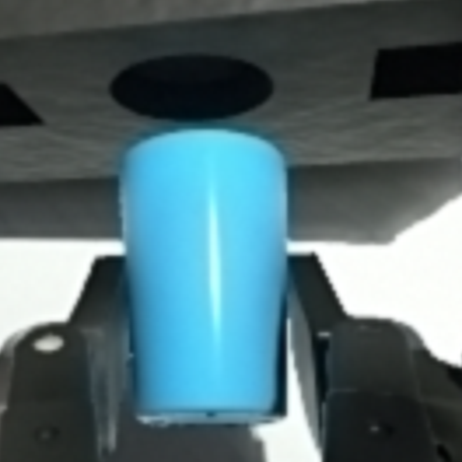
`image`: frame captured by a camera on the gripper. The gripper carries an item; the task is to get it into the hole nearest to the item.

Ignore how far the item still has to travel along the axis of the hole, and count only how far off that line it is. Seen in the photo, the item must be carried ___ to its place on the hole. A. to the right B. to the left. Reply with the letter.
B
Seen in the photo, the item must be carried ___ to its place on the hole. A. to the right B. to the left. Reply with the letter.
B
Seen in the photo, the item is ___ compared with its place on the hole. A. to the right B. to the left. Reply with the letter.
A
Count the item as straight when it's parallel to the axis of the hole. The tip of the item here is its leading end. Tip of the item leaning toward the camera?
No
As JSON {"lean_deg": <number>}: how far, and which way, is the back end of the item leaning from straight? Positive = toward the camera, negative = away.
{"lean_deg": 7}
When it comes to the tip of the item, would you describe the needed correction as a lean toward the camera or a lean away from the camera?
Toward
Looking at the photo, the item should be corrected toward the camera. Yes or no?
Yes
